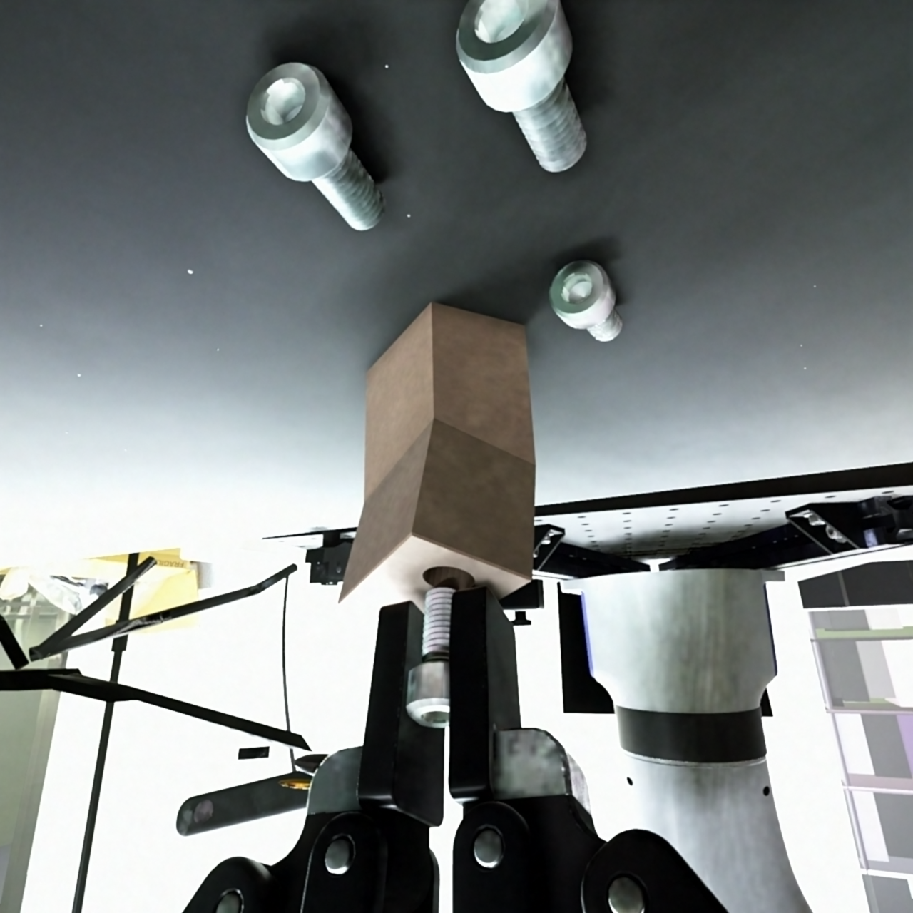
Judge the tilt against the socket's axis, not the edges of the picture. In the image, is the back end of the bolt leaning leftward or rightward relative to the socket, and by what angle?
Rightward, 5.1°
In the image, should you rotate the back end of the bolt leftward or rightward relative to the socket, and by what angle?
Leftward, 5.1°
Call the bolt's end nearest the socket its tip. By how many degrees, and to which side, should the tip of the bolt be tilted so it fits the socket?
5.1° to the right
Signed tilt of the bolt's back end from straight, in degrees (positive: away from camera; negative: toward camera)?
-6.0°
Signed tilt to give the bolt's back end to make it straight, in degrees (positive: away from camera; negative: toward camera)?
+6.0°
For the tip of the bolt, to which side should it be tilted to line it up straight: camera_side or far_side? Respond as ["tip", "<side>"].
["tip", "camera_side"]
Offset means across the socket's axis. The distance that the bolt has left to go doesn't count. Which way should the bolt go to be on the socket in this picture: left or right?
right
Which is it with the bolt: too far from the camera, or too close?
Too far from the camera, 6.8 mm.
